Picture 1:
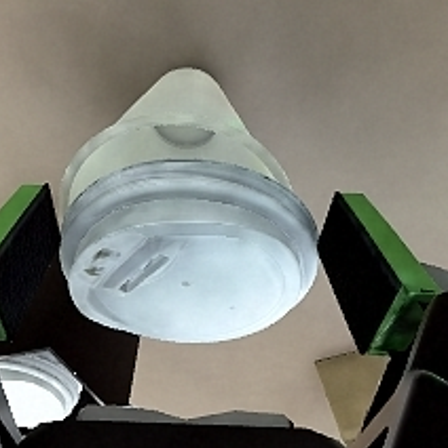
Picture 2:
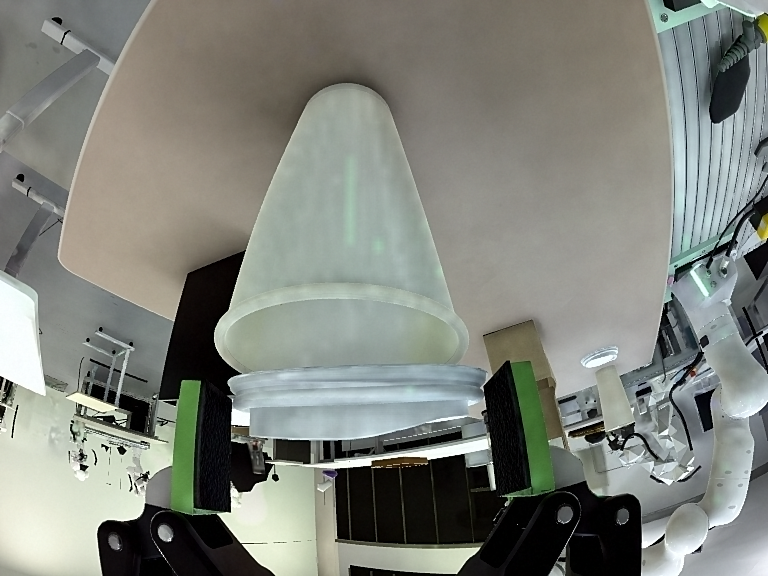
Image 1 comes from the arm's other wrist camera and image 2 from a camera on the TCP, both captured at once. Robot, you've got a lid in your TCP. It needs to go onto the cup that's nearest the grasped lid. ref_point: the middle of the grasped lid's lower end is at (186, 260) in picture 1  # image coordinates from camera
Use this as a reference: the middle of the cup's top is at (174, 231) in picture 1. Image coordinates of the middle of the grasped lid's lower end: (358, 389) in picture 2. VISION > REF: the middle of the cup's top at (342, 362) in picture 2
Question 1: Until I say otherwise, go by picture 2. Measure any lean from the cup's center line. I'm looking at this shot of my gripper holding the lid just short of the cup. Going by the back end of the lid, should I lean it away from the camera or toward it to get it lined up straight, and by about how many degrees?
Toward the camera, 10°

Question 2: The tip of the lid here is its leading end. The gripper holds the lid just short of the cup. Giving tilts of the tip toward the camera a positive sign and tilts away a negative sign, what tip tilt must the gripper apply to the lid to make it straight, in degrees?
-10°
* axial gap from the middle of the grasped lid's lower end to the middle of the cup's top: 7.6 mm
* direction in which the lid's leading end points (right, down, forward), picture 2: [-0.06, -0.91, 0.41]

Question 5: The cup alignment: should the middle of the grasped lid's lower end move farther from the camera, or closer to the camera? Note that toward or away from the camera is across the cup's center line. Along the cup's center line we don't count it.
closer
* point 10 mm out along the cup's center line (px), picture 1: (173, 248)
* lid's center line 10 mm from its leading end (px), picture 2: (359, 416)
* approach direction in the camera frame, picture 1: [0.06, -0.54, 0.84]
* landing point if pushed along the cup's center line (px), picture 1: (187, 247)

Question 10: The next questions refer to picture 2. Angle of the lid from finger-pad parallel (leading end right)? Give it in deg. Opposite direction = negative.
0

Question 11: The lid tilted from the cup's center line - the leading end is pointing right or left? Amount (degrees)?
1° left
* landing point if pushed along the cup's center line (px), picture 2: (357, 369)
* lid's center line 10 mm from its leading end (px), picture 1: (186, 283)

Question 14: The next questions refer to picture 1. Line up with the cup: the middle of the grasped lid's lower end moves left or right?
left

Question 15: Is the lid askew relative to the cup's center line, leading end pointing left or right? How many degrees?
1° left

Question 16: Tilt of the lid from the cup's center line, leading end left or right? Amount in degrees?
1° left
